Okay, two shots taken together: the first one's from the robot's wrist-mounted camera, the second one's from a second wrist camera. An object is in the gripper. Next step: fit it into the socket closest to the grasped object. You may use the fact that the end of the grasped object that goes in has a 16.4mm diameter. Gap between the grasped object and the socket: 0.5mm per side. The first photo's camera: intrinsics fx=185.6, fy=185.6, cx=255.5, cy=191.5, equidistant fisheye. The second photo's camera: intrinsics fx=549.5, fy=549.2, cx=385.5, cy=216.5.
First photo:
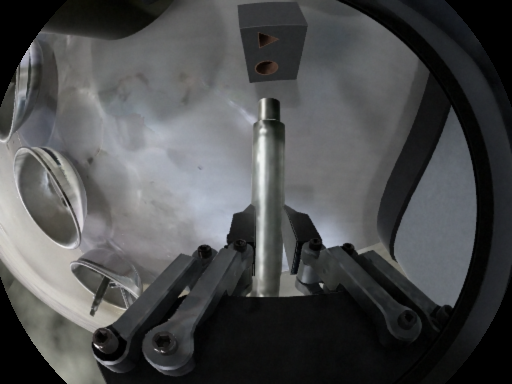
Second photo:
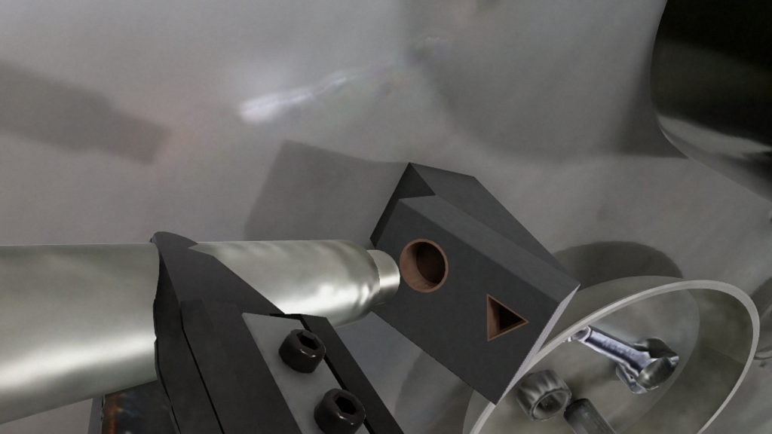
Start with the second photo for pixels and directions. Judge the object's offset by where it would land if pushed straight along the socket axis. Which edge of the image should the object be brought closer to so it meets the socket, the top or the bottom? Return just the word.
bottom

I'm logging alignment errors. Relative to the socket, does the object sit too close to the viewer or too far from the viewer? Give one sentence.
It sits too close to the viewer.

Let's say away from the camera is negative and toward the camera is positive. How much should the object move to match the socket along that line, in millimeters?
-2 mm

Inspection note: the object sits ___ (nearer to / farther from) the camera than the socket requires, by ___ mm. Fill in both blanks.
Nearer to, 2 mm

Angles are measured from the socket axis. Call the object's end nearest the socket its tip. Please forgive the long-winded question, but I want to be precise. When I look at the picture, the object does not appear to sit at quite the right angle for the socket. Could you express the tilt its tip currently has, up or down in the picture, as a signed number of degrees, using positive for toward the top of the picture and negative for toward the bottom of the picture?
-5°

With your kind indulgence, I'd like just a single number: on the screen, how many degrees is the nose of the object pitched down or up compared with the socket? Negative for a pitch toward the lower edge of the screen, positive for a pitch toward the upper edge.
-5°

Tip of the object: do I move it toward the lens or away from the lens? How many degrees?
Toward the lens, 5°
